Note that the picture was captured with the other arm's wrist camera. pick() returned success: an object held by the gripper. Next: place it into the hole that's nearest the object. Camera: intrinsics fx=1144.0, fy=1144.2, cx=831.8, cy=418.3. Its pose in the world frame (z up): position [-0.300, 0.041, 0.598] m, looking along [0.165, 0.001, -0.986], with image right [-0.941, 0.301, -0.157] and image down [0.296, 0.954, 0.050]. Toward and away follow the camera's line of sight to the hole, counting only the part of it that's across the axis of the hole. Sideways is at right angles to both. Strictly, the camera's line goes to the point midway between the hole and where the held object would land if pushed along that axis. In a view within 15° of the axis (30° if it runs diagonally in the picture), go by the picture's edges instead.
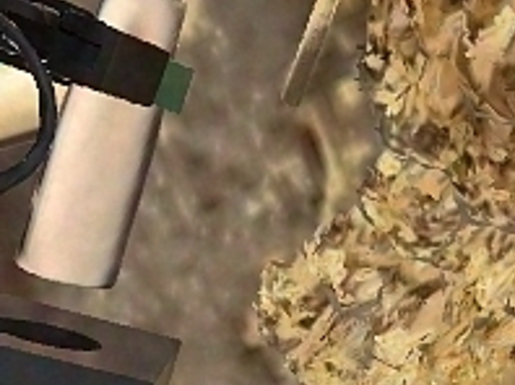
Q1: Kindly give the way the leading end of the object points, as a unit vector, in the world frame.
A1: [0.64, 0.77, -0.03]
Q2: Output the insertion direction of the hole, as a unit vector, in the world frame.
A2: [0.61, 0.79, 0.00]
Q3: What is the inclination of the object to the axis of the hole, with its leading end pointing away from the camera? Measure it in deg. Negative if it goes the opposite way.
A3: 3
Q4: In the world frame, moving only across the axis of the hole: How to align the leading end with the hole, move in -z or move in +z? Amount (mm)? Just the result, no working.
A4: 1 mm +z
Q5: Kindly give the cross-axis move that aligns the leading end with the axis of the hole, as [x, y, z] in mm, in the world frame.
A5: [0.2, -0.2, 0.6]
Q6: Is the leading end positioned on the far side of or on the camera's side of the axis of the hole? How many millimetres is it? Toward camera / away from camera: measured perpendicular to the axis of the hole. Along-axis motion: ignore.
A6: Can't tell exactly from this view: probably between 10 mm to the camera's side and 15 mm to the far side. A closer look or another angle would help.
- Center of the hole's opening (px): [46, 334]
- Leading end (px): [65, 274]
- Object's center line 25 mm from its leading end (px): [79, 227]
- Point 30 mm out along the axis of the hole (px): [62, 278]
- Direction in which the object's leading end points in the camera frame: [-0.37, 0.92, 0.13]
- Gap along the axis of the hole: 32 mm
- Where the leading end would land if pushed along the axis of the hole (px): [48, 334]
